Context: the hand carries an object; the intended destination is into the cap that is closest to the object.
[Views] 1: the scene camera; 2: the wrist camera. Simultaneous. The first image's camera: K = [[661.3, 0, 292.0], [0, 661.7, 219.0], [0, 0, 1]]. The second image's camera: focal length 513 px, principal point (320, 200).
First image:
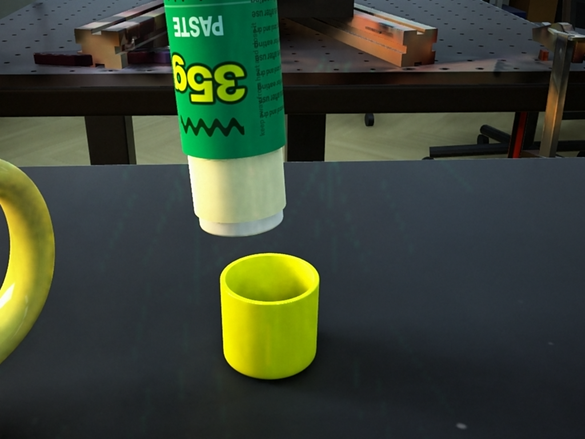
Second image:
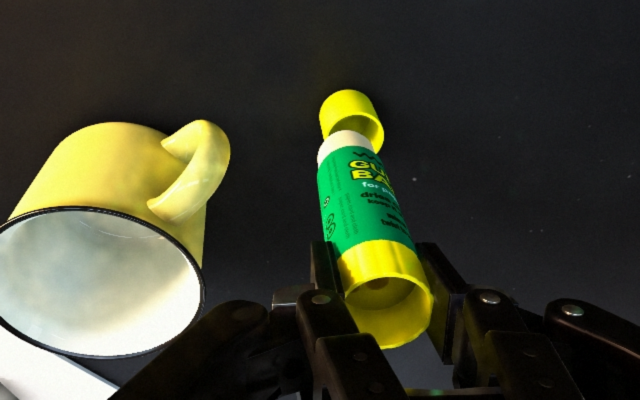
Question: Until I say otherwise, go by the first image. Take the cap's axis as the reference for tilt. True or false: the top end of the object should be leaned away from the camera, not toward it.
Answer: False
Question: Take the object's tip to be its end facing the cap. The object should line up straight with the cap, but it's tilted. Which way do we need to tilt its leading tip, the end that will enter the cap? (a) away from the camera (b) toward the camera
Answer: a
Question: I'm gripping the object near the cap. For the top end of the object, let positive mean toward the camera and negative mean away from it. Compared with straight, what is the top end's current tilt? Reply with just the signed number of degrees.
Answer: -6
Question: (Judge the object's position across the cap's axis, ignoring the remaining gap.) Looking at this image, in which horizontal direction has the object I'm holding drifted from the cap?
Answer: To the left.
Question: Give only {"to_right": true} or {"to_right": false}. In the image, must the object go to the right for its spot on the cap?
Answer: {"to_right": true}
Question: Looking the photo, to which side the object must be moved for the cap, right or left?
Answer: Right
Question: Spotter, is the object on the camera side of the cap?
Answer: No
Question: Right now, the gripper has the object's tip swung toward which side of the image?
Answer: Right
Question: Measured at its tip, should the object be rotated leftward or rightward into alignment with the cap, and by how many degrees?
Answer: Leftward, 4°
